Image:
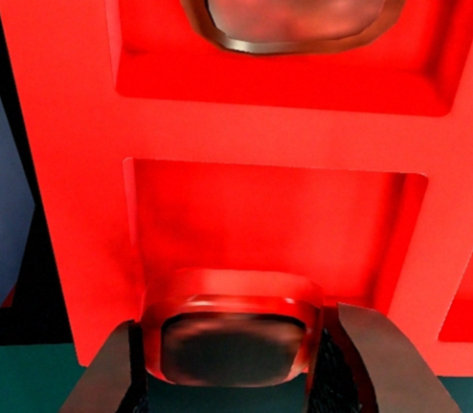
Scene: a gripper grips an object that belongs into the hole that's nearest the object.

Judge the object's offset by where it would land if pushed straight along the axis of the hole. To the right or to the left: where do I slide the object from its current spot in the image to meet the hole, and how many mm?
To the right, 7.5 mm
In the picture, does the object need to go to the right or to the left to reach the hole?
It needs to go to the right.
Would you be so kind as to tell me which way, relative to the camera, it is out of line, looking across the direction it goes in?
Away from the camera
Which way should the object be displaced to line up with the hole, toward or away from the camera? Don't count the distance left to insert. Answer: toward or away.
toward
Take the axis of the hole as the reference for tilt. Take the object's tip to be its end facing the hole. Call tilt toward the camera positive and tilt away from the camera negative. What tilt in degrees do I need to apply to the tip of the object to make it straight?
-9°
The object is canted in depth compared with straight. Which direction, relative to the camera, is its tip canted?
Toward the camera
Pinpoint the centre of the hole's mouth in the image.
[269, 263]
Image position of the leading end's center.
[230, 309]
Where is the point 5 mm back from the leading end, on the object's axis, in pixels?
[230, 333]
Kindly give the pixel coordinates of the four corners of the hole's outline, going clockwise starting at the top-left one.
[122, 158], [439, 174], [378, 341], [133, 334]
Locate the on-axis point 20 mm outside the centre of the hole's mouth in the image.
[272, 354]
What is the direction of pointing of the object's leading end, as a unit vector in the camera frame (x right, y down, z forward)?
[-0.03, -0.83, 0.55]
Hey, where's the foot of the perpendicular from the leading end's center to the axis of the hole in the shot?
[270, 289]
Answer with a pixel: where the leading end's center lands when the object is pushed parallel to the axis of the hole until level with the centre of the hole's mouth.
[230, 283]
